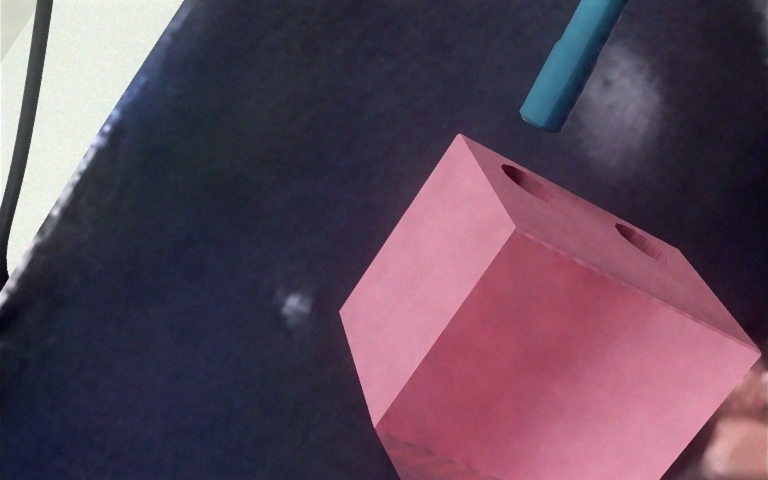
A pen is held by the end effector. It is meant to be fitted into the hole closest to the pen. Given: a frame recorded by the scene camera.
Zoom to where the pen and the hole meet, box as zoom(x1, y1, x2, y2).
zoom(420, 0, 740, 320)
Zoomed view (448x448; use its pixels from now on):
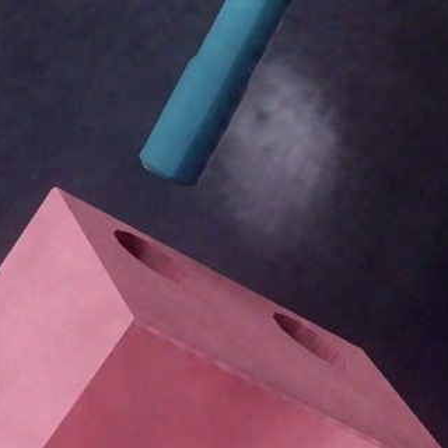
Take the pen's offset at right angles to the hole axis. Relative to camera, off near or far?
Far
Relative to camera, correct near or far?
Near
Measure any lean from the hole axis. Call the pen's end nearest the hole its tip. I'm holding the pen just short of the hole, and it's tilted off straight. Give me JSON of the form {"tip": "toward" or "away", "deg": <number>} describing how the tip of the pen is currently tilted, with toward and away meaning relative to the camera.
{"tip": "toward", "deg": 7}
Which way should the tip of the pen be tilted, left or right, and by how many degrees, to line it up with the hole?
Left, 7 degrees
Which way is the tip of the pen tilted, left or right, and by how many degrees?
Right, 7 degrees
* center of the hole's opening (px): (152, 257)
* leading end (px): (164, 177)
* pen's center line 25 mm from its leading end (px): (236, 44)
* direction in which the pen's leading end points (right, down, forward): [-0.45, 0.87, 0.19]
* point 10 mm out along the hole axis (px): (186, 208)
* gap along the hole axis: 10.8 mm
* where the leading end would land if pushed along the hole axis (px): (128, 229)
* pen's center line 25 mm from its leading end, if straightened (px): (250, 53)
